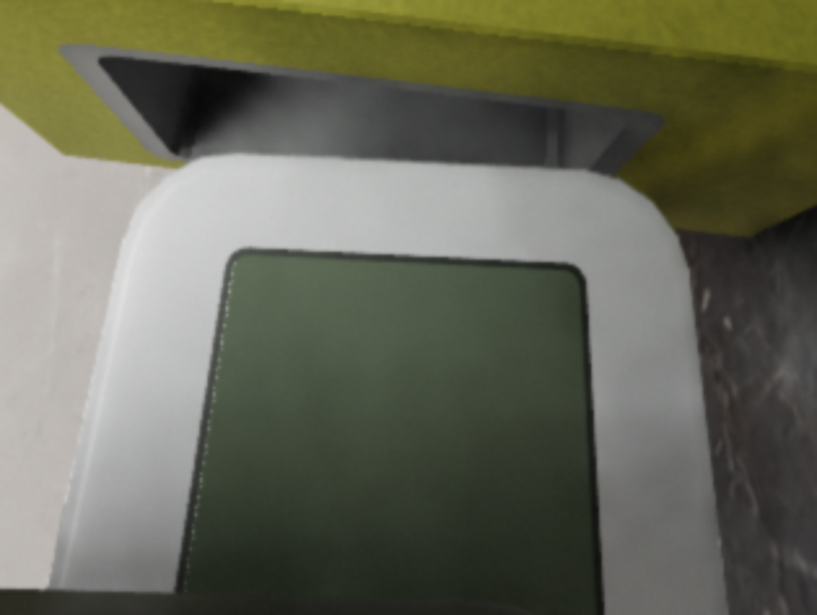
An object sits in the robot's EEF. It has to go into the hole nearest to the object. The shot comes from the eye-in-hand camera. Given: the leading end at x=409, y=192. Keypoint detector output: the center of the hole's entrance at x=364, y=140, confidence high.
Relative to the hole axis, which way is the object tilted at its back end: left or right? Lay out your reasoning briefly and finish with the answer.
Leading end at x=409, y=192
50 mm back along its center line: x=389, y=571
If it were straight, that would be at x=364, y=572
The difference has a component of 25.8 px right
At about 7.61 px/mm, that's 25.8 / 7.61 = 3.4 mm
Its back end leans asin(3.4 / 50) = 4° that way, so its leading end points left
Answer: Right

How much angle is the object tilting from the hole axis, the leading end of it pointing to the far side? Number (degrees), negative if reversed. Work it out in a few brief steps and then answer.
If it were straight, the object would be seen about 75° from end-on
It's seen about 77° from end-on
Its back end leans 77 - 75 = 2° to the far side, so its leading end points to the near side
Answer: -2

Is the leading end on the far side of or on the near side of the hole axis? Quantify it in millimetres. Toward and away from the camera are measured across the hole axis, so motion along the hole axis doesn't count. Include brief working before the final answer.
Leading end at x=409, y=192, hole at x=364, y=140
Gap along the axis ≈ 7.3 mm
Pushed straight in, it lands at x=414, y=149
Its miss has a component of 2.9 px to the far side
Scale that way ≈ 1.91 px/mm
Offset = 2.9 / 1.91 = 1.5 mm
Answer: 1.5 mm to the far side

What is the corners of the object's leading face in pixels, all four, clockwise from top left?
x=191, y=144, x=631, y=167, x=563, y=226, x=249, y=210

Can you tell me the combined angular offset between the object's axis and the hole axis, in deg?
4
